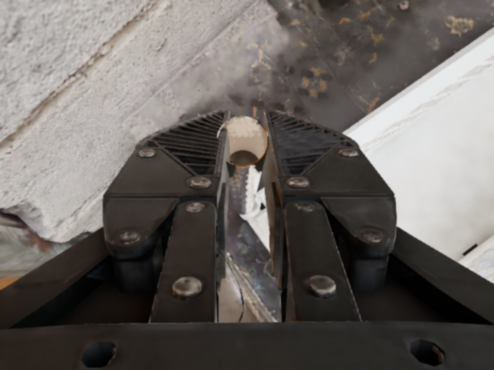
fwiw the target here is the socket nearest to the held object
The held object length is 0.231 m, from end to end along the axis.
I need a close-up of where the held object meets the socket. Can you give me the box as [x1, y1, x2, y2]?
[200, 140, 300, 240]
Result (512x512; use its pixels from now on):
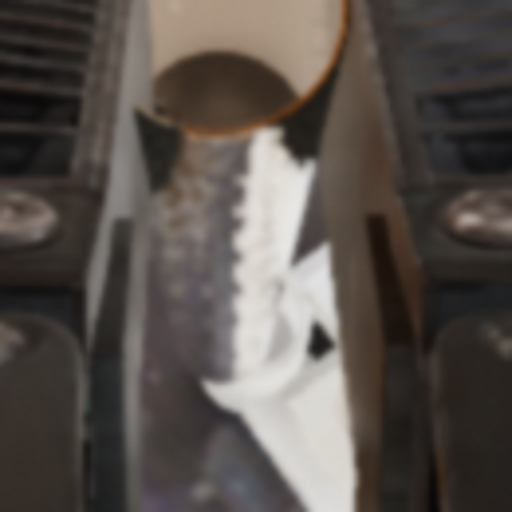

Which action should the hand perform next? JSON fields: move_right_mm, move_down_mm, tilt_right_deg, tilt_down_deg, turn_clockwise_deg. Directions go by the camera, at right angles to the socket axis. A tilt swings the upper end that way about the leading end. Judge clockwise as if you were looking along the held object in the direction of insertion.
{"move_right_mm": 5.0, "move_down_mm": -3.9, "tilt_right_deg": 0, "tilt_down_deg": -4, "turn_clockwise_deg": 0}
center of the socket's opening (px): (252,318)
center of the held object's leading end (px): (223,337)
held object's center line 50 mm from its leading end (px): (222,308)
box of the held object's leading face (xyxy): [177, 291, 269, 383]
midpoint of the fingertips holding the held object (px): (238,9)
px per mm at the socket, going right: 5.9
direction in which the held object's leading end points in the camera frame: [-0.01, 0.13, 0.99]
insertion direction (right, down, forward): [0.00, 0.20, 0.98]

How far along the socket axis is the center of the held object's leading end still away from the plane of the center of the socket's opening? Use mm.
Hard to tell when looking along the axis: roughly 0 to 12 mm. A side view would settle it.
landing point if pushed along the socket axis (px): (223,341)
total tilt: 4°
